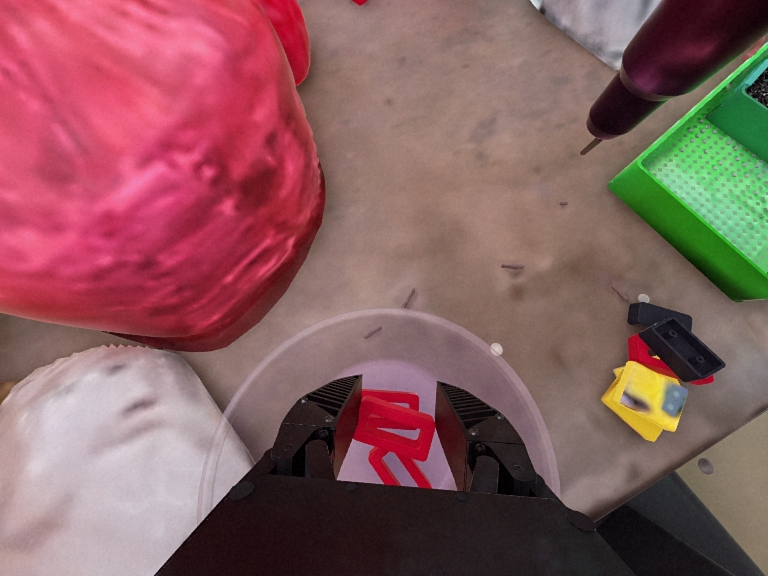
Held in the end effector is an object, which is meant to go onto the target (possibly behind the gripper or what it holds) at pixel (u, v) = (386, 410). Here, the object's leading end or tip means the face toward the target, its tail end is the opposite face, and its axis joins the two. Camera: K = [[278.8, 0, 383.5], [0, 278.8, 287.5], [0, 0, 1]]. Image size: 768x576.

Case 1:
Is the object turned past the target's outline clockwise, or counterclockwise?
clockwise
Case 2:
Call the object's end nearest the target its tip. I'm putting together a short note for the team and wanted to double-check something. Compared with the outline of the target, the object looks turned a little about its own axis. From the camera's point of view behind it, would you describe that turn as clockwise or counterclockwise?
Clockwise
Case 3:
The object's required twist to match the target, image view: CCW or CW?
CCW
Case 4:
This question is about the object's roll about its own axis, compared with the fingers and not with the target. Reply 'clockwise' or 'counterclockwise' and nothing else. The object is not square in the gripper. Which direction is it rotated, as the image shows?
clockwise
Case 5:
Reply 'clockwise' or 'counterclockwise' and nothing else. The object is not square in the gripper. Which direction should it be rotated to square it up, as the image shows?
counterclockwise
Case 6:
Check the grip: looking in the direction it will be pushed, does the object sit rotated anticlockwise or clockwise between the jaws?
It sits rotated clockwise between the jaws.
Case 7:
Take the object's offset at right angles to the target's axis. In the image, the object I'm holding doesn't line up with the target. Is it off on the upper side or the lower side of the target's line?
lower
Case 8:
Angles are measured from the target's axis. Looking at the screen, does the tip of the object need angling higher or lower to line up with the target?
Lower
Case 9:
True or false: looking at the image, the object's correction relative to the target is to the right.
False
